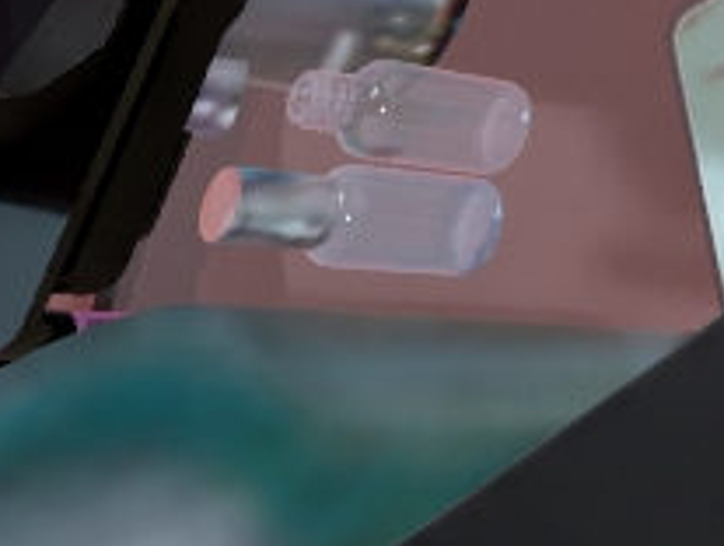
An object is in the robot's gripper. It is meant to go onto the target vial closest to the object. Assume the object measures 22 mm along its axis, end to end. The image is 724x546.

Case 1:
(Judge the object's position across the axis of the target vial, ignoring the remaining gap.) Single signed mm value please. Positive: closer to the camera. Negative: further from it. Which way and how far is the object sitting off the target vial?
6.4
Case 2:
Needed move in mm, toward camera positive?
-6.4 mm
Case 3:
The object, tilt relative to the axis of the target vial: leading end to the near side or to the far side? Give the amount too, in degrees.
Near side, 19.8 degrees
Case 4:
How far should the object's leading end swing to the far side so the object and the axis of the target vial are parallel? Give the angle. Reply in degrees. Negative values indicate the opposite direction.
19.8
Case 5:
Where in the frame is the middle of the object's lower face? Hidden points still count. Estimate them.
(236, 99)
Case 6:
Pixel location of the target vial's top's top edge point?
(311, 70)
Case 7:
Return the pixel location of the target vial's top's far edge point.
(289, 94)
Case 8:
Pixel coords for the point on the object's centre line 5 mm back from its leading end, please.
(210, 96)
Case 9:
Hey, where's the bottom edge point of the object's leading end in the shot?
(224, 138)
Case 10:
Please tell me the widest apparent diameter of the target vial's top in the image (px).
57 px
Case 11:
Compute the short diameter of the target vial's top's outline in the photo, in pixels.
27 px
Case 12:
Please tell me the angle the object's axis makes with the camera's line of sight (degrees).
84.6 degrees
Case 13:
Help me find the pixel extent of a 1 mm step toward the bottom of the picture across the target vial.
4.6
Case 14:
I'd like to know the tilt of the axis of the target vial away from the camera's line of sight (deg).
63.2 degrees
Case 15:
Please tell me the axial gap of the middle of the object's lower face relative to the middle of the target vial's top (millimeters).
16.9 mm
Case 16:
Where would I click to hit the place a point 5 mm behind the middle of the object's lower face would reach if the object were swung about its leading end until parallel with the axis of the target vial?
(212, 96)
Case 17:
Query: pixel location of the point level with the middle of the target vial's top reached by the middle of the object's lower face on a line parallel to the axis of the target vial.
(312, 111)
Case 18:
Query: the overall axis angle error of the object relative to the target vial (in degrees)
19.9 degrees
